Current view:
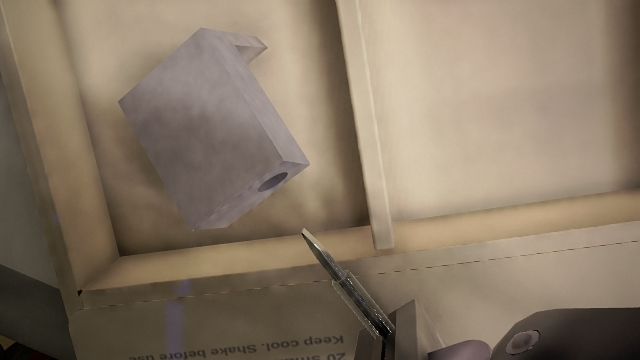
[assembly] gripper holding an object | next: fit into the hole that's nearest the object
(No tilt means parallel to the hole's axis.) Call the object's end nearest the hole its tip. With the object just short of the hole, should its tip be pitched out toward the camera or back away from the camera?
Back away from the camera

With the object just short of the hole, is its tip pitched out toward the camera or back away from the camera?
Out toward the camera

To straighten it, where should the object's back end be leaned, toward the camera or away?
It should be leaned toward the camera.

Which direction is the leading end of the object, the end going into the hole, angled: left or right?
left
